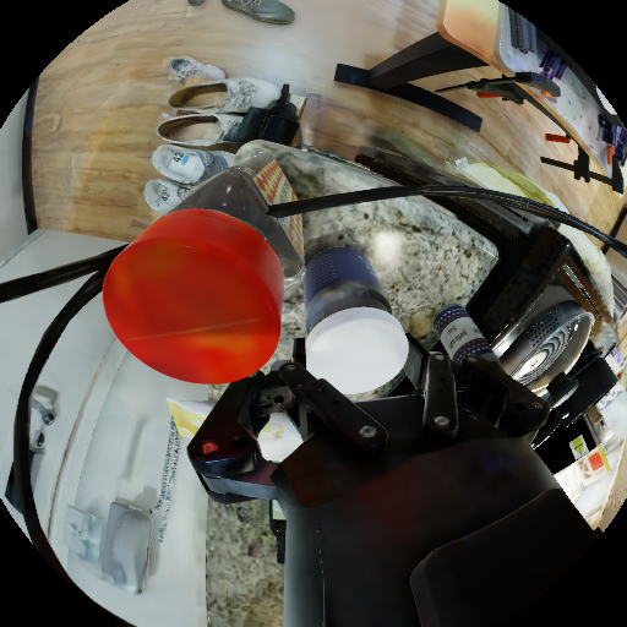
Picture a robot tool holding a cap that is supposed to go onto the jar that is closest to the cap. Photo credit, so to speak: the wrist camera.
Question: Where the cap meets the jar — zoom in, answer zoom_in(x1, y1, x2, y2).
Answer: zoom_in(250, 250, 440, 440)
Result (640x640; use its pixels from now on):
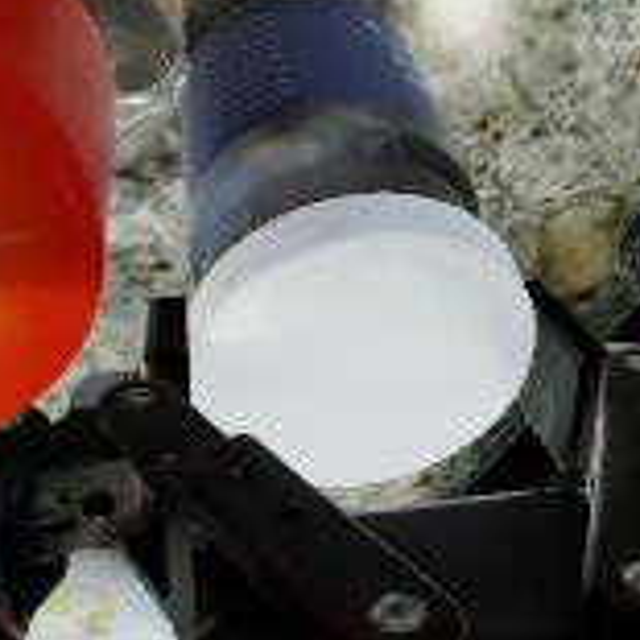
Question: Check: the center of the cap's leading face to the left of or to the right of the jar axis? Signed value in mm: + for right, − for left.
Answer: -0.4
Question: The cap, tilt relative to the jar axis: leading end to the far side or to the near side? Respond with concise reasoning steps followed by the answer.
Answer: If it were straight, the cap would be seen about 51° from end-on
It's seen about 44° from end-on
Its back end leans 51 - 44 = 7° to the near side, so its leading end points to the far side
Final answer: far side
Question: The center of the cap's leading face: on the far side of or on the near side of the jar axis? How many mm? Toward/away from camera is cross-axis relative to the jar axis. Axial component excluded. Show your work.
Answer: Leading end at (356, 337), jar at (349, 303)
Gap along the axis ≈ 11.8 mm
Pushed straight on, it lands at (344, 292)
Its miss has a component of 12.0 px to the near side
Scale that way ≈ 3.32 px/mm
Offset = 12.0 / 3.32 = 3.6 mm
Final answer: near side, 3.6 mm
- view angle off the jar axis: 49°
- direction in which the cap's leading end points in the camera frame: [-0.03, -0.57, 0.82]
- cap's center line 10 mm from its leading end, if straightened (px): (365, 378)
